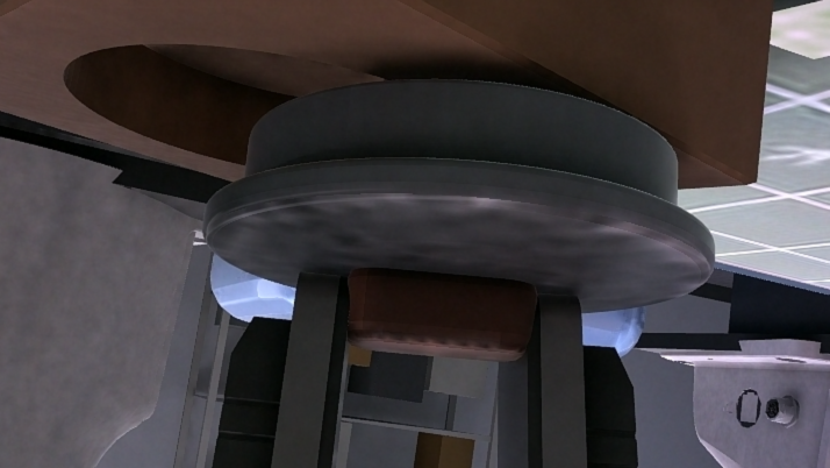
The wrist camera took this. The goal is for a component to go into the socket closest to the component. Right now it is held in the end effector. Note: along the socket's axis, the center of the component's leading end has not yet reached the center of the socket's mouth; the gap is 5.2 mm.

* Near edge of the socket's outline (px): (275, 53)
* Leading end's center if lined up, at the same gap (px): (281, 164)
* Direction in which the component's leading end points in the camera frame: [0.09, -0.97, 0.23]
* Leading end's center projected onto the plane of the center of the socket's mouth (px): (464, 123)
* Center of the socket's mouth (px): (287, 128)

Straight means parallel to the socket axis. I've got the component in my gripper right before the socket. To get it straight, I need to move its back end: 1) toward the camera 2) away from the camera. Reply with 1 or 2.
2

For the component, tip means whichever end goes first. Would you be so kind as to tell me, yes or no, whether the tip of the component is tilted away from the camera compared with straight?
Yes

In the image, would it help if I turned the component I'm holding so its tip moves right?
Yes
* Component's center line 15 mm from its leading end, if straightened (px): (442, 283)

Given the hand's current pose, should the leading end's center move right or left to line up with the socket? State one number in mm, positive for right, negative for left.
-23.0

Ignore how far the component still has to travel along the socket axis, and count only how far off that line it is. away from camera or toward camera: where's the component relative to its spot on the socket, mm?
toward camera, 15.6 mm

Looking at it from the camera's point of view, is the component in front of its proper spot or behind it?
front
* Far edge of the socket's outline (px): (295, 175)
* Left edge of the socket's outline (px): (71, 93)
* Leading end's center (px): (459, 164)
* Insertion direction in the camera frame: [0.15, -0.98, 0.14]
